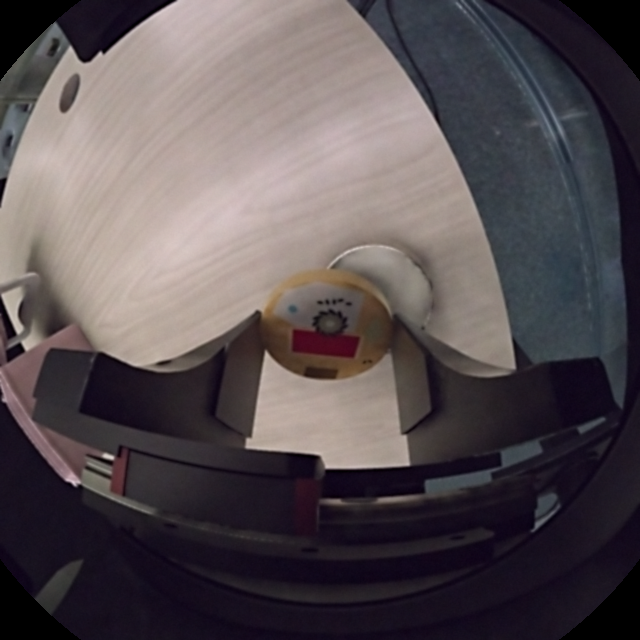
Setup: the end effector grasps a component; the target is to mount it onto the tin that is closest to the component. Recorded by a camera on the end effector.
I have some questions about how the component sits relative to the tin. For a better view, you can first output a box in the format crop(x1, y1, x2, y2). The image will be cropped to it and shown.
crop(170, 180, 490, 500)
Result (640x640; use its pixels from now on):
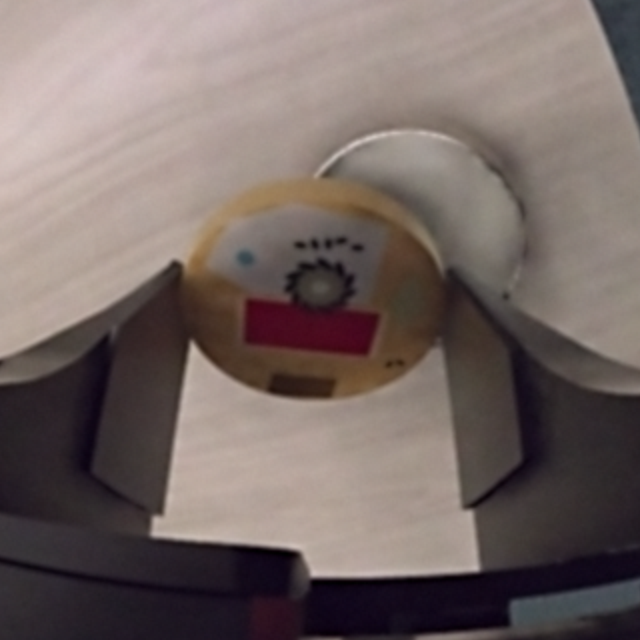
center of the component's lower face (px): [313, 293]
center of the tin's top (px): [408, 248]
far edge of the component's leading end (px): [291, 377]
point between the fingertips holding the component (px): [313, 260]
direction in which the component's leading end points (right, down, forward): [0.04, -0.62, 0.78]
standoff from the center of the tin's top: 1.3 cm
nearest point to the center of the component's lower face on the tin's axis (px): [407, 266]
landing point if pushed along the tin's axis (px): [321, 274]
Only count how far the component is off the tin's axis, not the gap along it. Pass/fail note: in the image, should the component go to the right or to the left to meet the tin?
To the right
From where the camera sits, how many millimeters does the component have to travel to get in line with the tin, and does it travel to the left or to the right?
22 mm, to the right
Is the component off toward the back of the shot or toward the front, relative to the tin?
Toward the back
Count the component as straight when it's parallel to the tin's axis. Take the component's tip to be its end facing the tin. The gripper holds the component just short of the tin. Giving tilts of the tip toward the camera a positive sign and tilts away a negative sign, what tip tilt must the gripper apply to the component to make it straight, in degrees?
-12°
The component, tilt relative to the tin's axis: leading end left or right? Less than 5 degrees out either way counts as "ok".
left
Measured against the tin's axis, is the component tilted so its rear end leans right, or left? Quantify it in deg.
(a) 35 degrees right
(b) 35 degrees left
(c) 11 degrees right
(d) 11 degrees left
c
